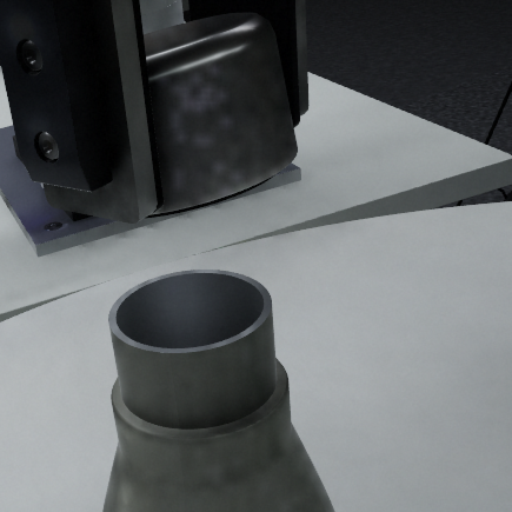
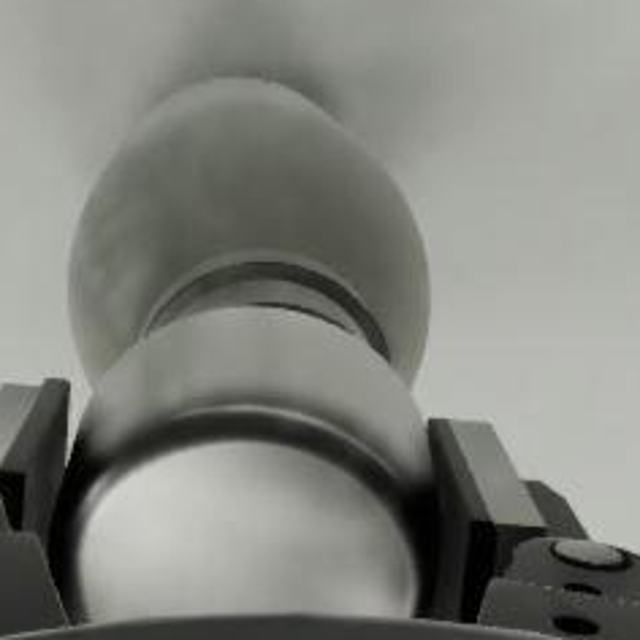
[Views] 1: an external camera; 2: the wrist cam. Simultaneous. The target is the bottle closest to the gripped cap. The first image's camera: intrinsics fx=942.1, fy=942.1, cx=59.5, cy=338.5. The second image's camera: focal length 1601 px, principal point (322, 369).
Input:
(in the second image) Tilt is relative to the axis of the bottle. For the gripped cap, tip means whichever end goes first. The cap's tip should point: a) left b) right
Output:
a

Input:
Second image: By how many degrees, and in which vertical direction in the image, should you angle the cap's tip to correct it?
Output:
10° down

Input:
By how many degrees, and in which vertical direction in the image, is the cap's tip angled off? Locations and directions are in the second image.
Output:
10° up

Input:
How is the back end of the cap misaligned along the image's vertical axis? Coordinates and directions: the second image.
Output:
Tilted down

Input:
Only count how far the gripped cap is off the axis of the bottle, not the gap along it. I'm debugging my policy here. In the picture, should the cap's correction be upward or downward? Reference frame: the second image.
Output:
Downward

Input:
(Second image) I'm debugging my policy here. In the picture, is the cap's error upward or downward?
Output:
Upward

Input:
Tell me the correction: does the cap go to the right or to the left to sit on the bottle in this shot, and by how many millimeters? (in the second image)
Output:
To the right, 2 millimeters
